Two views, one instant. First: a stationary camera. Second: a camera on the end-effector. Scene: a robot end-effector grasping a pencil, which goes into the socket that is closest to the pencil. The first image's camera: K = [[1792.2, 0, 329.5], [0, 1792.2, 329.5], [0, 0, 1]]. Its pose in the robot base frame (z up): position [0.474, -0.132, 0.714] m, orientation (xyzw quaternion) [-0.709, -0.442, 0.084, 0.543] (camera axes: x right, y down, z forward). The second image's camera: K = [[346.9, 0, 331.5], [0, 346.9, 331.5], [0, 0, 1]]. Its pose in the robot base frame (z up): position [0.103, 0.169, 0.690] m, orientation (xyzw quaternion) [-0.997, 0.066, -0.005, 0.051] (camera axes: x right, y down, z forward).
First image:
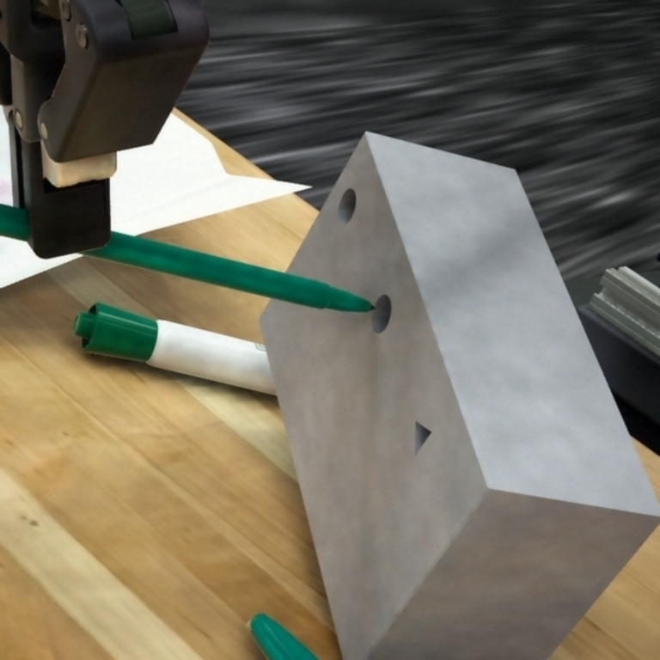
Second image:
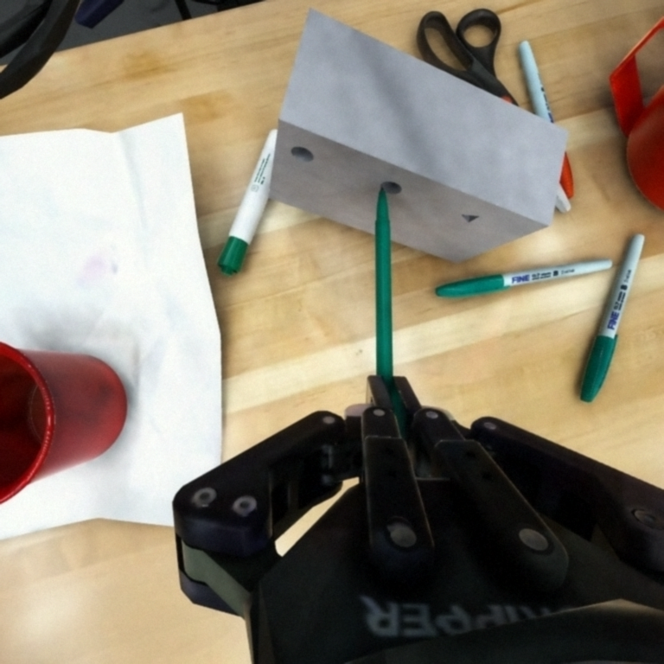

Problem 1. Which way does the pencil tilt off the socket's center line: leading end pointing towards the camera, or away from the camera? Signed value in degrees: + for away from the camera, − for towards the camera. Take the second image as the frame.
+7
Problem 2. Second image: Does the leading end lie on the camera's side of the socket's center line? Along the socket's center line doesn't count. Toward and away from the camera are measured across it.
no
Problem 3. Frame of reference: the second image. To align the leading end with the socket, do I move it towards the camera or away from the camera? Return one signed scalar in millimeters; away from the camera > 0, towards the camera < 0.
-0.7
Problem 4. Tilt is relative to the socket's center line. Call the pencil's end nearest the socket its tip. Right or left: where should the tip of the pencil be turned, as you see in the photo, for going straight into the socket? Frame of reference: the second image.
right
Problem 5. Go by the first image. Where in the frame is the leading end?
[375, 308]
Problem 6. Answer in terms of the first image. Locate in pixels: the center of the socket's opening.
[381, 314]
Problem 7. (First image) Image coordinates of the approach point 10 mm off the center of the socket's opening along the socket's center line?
[353, 308]
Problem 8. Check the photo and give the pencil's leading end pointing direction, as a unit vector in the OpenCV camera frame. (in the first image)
[0.75, 0.17, 0.64]
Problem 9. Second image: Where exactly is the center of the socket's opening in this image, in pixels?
[390, 188]
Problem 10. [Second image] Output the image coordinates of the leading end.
[382, 187]
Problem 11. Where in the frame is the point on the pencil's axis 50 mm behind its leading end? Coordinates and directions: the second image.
[383, 270]
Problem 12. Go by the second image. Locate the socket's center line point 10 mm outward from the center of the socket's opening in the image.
[386, 204]
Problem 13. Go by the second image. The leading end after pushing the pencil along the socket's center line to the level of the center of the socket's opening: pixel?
[382, 186]
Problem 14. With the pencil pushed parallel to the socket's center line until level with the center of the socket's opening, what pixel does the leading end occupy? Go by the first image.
[375, 308]
